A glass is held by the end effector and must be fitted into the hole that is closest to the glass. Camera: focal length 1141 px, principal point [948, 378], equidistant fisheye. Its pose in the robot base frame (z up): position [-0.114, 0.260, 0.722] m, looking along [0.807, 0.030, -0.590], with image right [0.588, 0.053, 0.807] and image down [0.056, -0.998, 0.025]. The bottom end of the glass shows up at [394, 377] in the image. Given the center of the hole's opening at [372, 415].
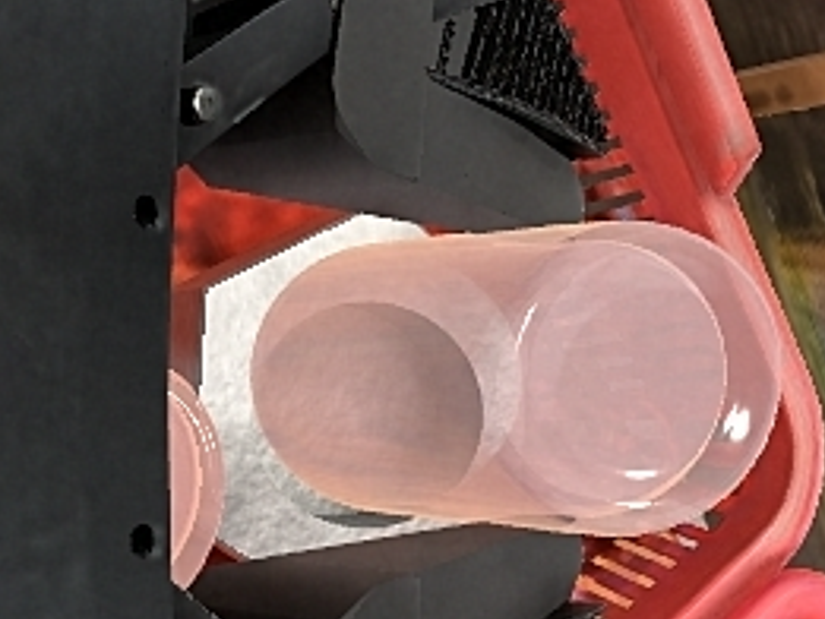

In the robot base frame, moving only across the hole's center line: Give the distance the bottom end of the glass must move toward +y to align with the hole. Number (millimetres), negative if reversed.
-10.0

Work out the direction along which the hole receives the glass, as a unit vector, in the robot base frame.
[0.00, 0.00, -1.00]

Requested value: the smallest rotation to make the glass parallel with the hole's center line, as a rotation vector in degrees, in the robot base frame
[0, 2, 0]

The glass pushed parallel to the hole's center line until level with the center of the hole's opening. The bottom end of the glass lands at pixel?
[305, 372]

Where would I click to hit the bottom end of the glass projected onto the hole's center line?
[470, 427]

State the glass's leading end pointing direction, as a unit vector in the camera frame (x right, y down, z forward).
[-0.79, -0.02, 0.62]

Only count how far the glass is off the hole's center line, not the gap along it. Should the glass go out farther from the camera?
Yes

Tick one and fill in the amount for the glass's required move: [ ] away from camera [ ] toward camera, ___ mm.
Away from camera, 20.1 mm

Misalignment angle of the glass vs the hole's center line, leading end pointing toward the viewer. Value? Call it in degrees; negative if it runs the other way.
-2

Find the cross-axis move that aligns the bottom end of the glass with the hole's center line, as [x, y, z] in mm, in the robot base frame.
[19.8, -10.0, 0.0]
